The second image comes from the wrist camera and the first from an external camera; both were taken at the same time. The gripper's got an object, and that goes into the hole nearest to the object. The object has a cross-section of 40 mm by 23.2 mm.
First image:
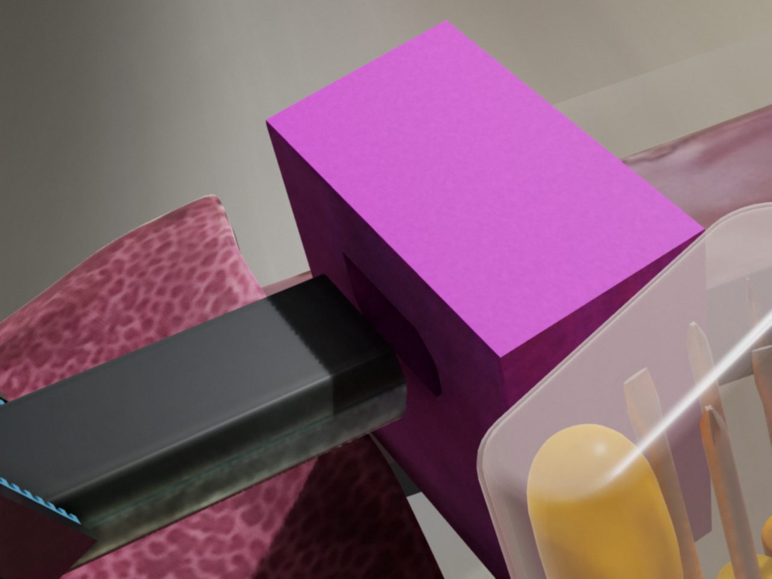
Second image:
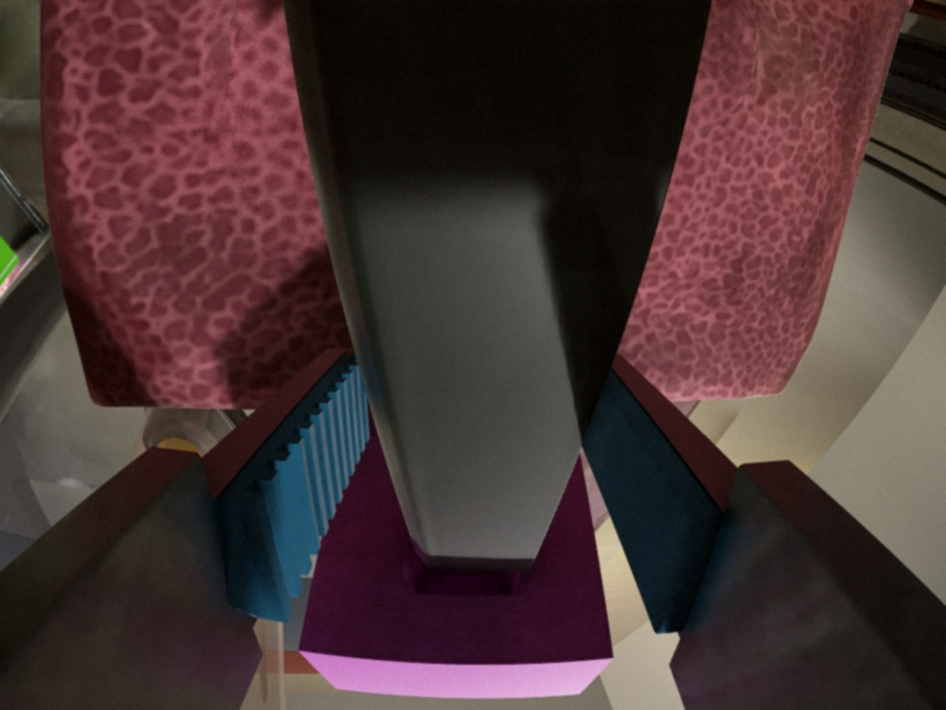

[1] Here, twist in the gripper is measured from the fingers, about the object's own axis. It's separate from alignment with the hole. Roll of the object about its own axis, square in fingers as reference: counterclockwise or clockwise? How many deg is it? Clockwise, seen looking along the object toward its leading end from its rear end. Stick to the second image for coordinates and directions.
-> 0 degrees

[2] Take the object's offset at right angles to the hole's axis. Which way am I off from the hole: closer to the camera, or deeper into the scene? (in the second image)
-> Deeper into the scene.

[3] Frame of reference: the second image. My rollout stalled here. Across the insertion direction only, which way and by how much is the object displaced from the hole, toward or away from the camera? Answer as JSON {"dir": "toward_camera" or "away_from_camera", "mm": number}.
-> {"dir": "away_from_camera", "mm": 6}
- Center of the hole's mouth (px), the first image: (393, 328)

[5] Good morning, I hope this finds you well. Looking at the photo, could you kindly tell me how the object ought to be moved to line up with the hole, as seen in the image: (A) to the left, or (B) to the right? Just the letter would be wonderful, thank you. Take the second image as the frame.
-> A

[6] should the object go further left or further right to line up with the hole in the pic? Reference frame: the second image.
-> further left

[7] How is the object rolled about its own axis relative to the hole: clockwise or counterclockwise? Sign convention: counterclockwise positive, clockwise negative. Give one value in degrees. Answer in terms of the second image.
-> -1

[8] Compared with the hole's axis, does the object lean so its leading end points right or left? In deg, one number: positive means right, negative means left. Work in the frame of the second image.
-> 0
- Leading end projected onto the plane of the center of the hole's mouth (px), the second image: (471, 550)
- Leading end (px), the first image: (364, 350)
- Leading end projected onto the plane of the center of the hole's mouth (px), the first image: (389, 335)
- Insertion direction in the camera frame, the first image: [0.83, -0.50, 0.26]
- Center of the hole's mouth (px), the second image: (461, 564)
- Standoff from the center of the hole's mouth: 8 mm
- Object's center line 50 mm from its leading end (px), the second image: (472, 479)
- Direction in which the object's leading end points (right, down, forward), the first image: [0.84, -0.35, 0.41]
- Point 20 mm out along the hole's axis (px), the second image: (460, 536)
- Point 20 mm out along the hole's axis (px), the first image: (327, 368)
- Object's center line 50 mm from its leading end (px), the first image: (190, 426)
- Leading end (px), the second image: (471, 540)

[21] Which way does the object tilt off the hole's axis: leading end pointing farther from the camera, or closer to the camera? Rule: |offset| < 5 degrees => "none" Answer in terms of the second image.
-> Farther

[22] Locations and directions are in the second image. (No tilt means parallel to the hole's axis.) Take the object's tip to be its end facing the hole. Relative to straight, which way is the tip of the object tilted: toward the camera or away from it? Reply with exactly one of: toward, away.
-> away

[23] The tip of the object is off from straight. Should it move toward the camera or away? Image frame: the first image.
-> toward

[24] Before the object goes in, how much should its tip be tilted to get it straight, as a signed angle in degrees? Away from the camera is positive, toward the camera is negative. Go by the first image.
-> -9°
